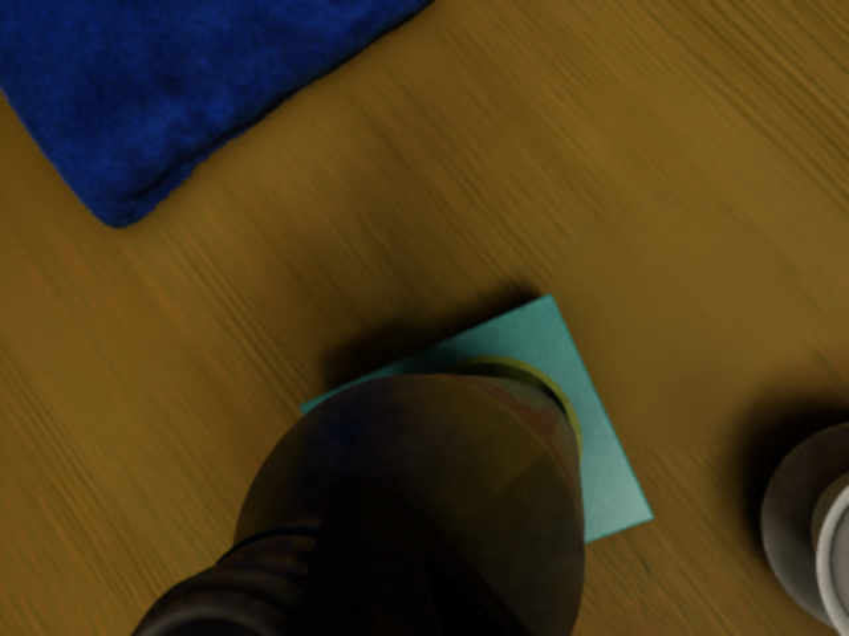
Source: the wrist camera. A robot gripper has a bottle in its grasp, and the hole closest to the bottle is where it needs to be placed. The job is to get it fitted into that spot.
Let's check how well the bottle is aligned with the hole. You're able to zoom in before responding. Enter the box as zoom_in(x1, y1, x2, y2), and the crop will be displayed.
zoom_in(320, 246, 710, 636)
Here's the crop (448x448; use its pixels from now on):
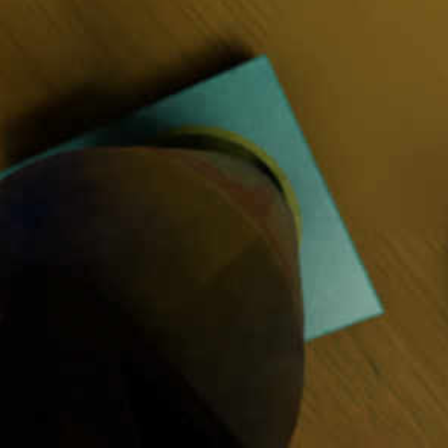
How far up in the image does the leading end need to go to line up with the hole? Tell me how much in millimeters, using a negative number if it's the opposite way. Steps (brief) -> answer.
Leading end at [205, 240], hole at [197, 226]
Gap along the axis ≈ 5.1 mm
Pushed straight in, it lands at [206, 237]
Its miss has a component of 10.5 px down in the image
Scale that way ≈ 2.7 px/mm
Offset = 10.5 / 2.7 = 3.9 mm
So: 3.9
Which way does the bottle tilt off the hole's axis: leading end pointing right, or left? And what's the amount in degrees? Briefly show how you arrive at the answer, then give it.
Leading end at [205, 240]
50 mm back along its center line: [183, 262]
If it were straight, that would be at [197, 279]
The difference has a component of 14.7 px left
At about 3.47 px/mm, that's 14.7 / 3.47 = 4.2 mm
Its back end leans asin(4.2 / 50) = 5° that way, so its leading end points right
So: 5° right
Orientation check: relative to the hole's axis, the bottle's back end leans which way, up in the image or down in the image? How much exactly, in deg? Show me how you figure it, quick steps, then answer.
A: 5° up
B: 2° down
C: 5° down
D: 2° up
Leading end at [205, 240]
50 mm back along its center line: [183, 262]
If it were straight, that would be at [197, 279]
The difference has a component of 15.6 px up in the image
At about 3.46 px/mm, that's 15.6 / 3.46 = 4.5 mm
Its back end leans asin(4.5 / 50) = 5° that way, so its leading end points down in the image
So: A
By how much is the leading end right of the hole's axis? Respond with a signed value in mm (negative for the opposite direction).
3.3
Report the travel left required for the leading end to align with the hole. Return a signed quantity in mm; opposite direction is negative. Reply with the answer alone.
3.3
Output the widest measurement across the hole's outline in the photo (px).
190
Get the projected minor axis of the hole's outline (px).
182
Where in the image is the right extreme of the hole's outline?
[292, 230]
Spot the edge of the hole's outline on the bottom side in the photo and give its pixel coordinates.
[197, 319]
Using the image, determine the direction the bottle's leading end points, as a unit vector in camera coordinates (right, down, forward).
[0.26, 0.10, 0.96]
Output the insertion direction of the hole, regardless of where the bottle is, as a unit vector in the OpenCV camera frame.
[0.17, 0.01, 0.98]
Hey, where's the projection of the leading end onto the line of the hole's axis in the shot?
[196, 229]
